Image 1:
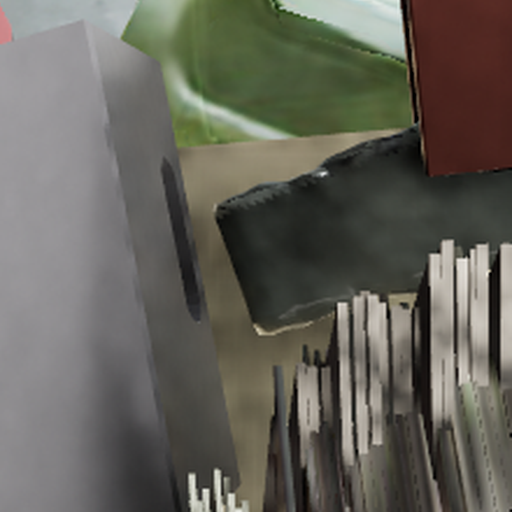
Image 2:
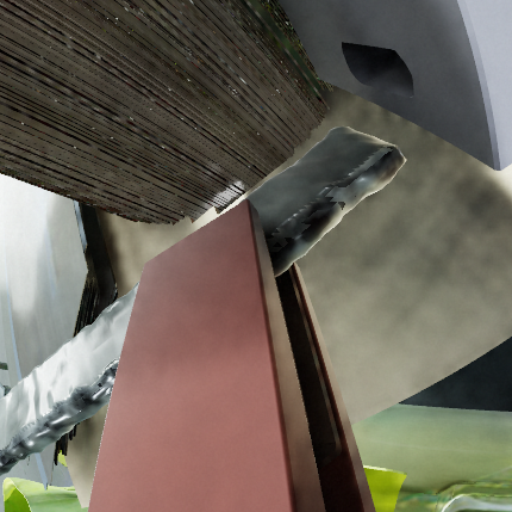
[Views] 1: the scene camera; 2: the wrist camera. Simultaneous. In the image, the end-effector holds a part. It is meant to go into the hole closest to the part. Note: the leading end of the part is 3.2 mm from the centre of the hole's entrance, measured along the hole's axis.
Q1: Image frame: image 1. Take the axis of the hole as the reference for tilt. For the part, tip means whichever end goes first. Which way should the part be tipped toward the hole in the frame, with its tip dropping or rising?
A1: rising

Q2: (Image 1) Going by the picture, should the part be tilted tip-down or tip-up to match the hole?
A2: tip-up

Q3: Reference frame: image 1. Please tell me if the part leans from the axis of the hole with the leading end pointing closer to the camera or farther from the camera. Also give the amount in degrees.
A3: 4° closer

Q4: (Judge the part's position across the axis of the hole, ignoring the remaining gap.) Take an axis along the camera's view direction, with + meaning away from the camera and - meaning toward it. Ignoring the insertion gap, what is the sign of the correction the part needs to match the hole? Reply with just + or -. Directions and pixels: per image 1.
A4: -

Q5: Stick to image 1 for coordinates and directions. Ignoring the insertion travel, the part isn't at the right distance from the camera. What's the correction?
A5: Bring it closer to the camera.

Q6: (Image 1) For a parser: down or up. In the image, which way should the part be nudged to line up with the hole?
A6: up

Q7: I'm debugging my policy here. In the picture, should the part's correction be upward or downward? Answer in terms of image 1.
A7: Upward
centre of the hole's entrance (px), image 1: (181, 239)
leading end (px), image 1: (232, 271)
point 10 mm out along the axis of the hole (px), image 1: (256, 225)
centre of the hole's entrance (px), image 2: (374, 68)
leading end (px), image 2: (374, 141)
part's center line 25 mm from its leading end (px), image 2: (278, 217)
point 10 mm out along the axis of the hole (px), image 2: (326, 93)
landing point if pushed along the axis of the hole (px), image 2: (386, 134)
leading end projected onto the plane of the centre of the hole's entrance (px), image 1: (210, 274)

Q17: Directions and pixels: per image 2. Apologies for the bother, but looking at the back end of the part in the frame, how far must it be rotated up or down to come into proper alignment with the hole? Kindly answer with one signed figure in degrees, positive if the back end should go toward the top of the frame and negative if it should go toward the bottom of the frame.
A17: +7°

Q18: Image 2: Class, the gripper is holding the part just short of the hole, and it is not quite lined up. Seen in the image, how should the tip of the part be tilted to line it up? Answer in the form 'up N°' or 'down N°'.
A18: down 7°
